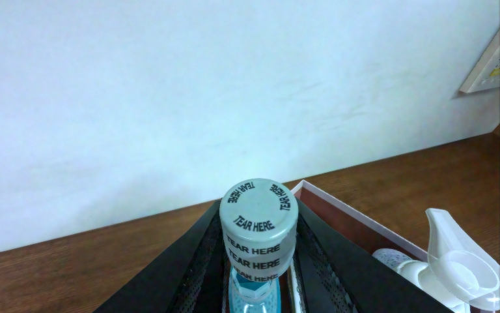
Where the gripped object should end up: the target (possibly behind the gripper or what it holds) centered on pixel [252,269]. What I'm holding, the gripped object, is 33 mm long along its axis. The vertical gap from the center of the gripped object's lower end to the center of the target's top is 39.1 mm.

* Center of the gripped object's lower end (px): (260, 246)
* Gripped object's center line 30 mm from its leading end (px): (258, 207)
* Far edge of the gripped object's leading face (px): (257, 219)
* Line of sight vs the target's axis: 19°
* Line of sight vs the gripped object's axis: 28°
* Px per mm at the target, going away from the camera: 1.7
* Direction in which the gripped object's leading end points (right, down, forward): [0.06, 0.81, 0.59]
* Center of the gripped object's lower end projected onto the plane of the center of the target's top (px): (261, 275)

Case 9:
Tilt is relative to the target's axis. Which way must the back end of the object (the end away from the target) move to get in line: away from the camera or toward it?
Toward it

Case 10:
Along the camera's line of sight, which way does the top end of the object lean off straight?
Away from the camera

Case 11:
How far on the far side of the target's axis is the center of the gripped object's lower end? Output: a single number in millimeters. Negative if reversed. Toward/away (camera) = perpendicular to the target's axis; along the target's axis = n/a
-3.9

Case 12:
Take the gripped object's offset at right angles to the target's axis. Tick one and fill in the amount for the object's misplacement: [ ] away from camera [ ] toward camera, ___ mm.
Toward camera, 3.9 mm
